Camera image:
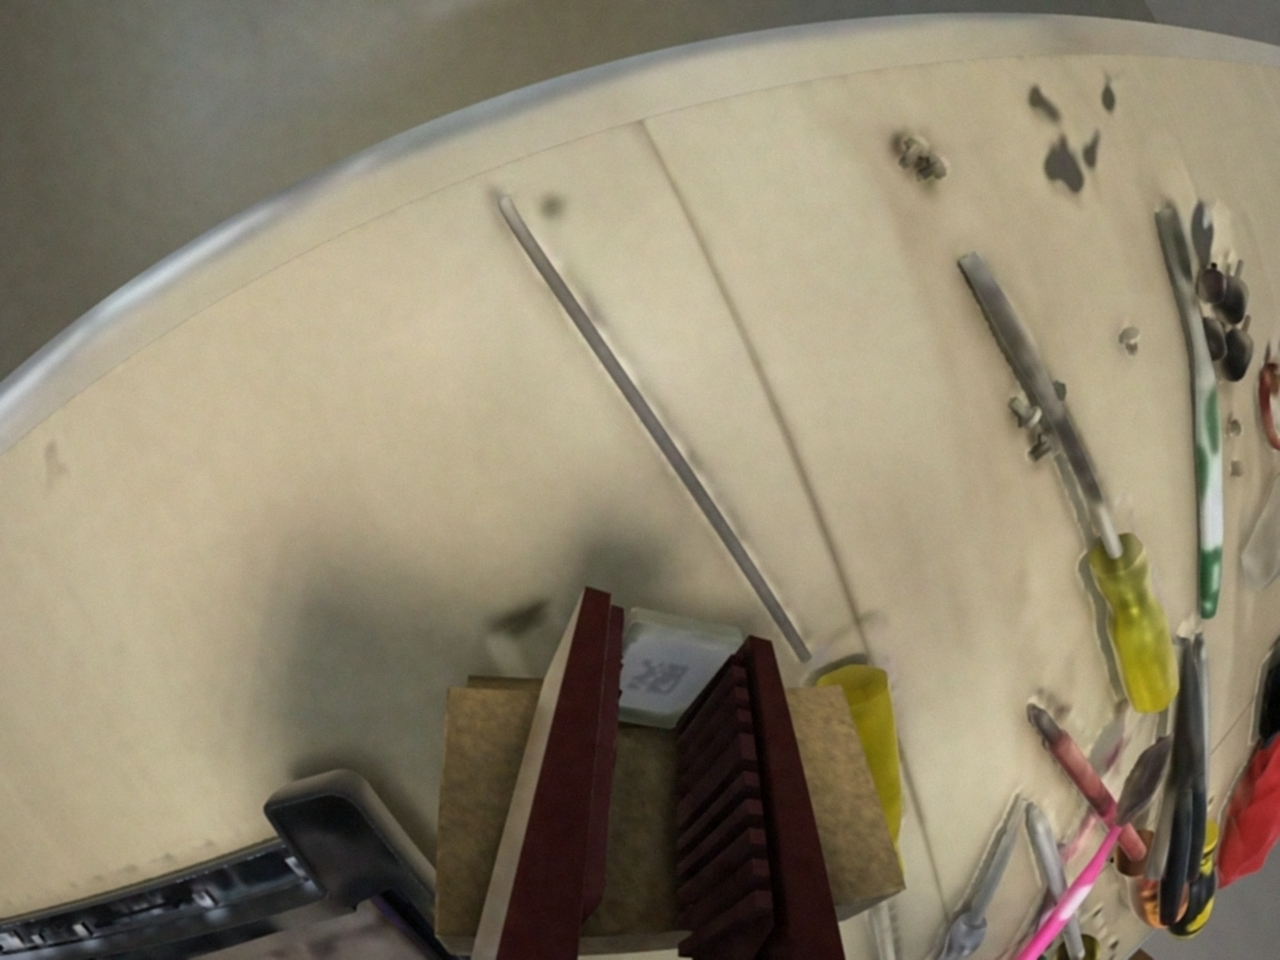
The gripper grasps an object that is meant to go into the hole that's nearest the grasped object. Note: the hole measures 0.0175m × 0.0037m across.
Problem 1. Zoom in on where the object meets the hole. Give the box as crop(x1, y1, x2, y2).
crop(520, 580, 730, 790)
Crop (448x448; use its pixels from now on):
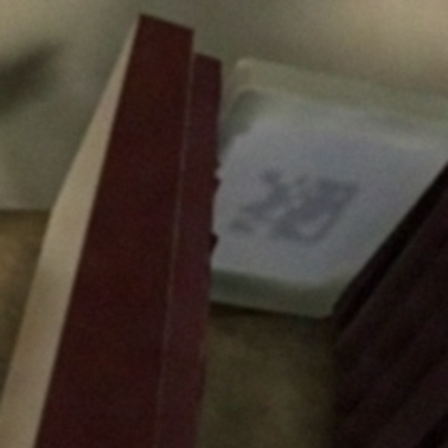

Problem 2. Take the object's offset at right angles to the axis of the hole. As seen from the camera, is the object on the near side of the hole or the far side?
near

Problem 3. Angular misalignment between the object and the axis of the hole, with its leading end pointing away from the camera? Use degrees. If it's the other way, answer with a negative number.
-4.7

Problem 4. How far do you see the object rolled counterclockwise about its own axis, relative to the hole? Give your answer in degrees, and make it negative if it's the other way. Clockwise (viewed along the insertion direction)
-4.4

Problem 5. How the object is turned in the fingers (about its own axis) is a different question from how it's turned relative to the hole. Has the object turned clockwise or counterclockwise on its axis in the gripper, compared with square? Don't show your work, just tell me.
counterclockwise

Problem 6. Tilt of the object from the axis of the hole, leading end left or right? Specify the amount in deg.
left, 10.2°

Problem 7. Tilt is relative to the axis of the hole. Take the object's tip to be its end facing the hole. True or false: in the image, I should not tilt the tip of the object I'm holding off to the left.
True
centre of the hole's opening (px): (223, 296)
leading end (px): (226, 290)
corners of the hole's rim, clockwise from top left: (112, 275), (328, 275), (334, 314), (114, 316)
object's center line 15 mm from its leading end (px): (300, 186)
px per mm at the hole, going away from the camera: 10.7
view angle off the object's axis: 36.4°
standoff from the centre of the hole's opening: 2.1 mm
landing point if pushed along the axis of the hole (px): (222, 302)
